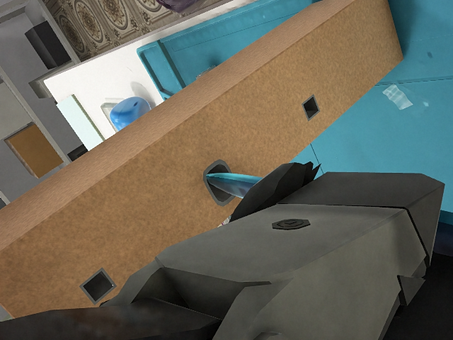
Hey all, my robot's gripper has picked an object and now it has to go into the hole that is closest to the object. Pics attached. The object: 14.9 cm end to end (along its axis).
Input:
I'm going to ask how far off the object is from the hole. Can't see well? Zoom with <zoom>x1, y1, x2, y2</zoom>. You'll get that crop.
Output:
<zoom>130, 100, 250, 220</zoom>
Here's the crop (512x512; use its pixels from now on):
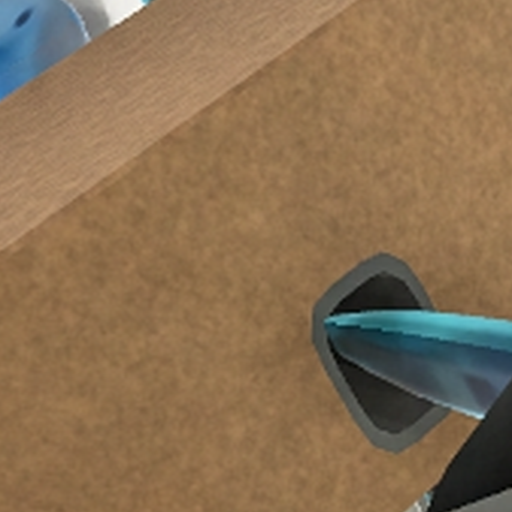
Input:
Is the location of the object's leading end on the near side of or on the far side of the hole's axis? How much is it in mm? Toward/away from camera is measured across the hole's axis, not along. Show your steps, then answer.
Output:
Leading end at (337, 336), hole at (389, 353)
Gap along the axis ≈ 3.8 mm
Pushed straight in, it lands at (310, 330)
Its miss has a component of 81.9 px to the near side
Scale that way ≈ 10.58 px/mm
Offset = 81.9 / 10.58 = 7.7 mm
So: near side, 7.7 mm
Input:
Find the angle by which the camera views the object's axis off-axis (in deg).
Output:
33 degrees
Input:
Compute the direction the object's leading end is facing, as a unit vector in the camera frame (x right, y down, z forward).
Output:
[-0.57, -0.10, 0.81]
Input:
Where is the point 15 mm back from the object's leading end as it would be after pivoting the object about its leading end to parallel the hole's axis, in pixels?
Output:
(455, 361)
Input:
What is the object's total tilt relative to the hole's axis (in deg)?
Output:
1 degree
